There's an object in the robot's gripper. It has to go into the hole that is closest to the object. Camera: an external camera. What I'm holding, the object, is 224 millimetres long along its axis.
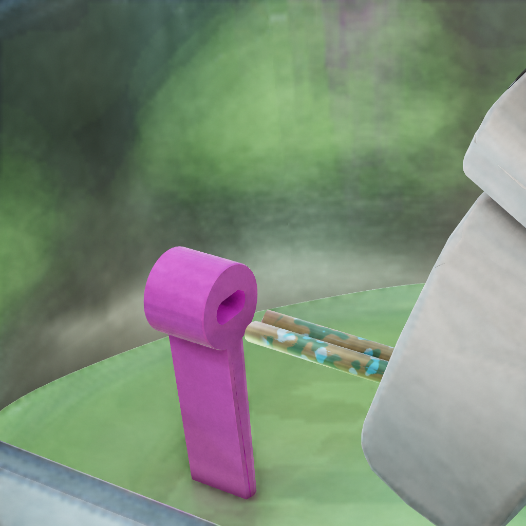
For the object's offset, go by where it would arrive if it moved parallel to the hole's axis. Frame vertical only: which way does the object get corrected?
Toward the top
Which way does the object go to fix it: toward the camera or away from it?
Away from the camera, 6 mm.
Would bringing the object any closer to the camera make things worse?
Yes
